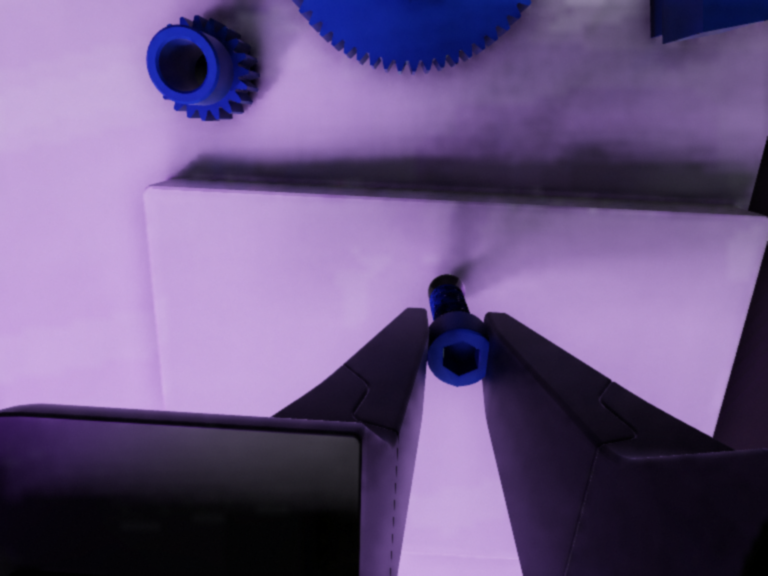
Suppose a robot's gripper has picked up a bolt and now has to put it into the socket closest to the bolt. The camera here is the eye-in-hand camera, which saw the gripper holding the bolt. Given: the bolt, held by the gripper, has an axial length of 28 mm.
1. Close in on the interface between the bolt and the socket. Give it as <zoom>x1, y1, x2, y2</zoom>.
<zoom>410, 260, 520, 370</zoom>
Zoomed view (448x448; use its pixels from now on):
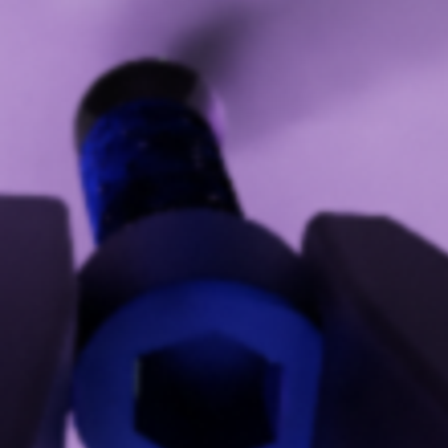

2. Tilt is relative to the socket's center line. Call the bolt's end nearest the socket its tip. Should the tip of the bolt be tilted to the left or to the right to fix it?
The tip should be tilted to the left.

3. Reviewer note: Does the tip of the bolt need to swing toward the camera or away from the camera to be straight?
The tip needs to swing 4.0° away from the camera.

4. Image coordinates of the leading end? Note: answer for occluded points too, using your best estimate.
[149, 158]

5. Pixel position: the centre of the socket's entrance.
[149, 130]

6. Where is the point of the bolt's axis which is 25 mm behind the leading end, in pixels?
[178, 367]

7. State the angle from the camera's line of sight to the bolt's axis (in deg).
23.9°

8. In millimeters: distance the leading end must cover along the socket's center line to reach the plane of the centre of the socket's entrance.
5.2 mm

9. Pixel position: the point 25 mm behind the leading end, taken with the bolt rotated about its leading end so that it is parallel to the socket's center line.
[191, 330]

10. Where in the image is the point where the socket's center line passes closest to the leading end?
[156, 158]

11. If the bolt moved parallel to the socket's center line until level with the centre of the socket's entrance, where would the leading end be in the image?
[142, 130]
